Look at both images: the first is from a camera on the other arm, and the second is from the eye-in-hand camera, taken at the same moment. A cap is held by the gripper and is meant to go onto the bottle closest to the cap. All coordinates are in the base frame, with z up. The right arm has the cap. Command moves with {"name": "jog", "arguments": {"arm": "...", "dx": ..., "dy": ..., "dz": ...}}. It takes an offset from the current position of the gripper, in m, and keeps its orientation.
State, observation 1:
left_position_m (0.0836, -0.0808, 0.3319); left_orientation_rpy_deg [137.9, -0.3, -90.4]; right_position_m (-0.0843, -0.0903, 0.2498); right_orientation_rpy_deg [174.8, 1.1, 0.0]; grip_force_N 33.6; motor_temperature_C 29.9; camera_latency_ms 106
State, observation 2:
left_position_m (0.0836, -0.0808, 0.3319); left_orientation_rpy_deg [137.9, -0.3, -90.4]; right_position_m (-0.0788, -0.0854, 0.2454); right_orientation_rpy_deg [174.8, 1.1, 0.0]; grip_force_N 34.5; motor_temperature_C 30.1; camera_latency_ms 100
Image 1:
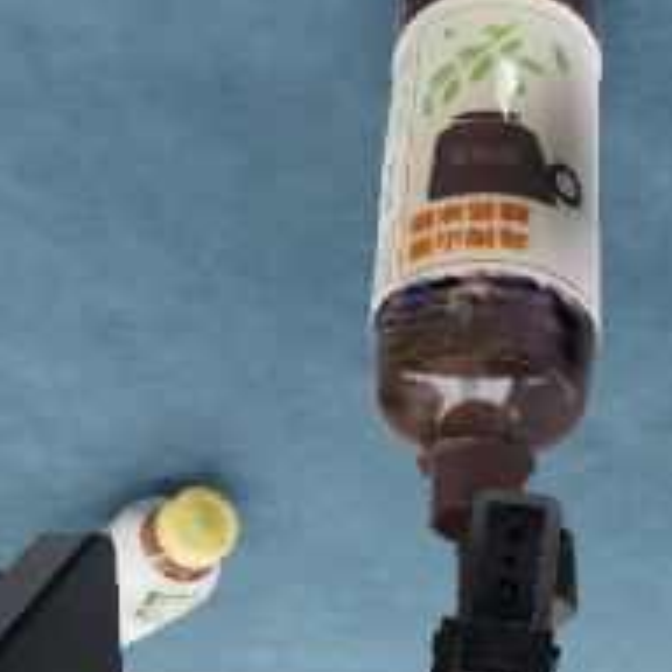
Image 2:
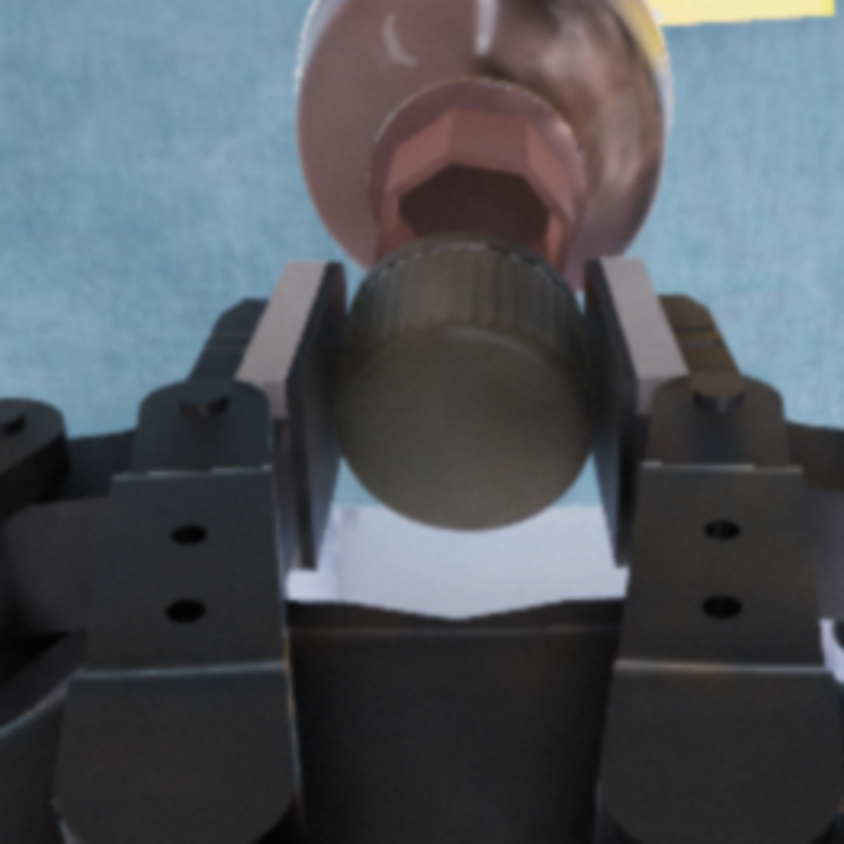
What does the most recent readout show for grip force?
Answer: 34.5 N
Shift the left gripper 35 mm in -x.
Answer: {"name": "jog", "arguments": {"arm": "left", "dx": -0.0350, "dy": 0.0000, "dz": 0.0000}}
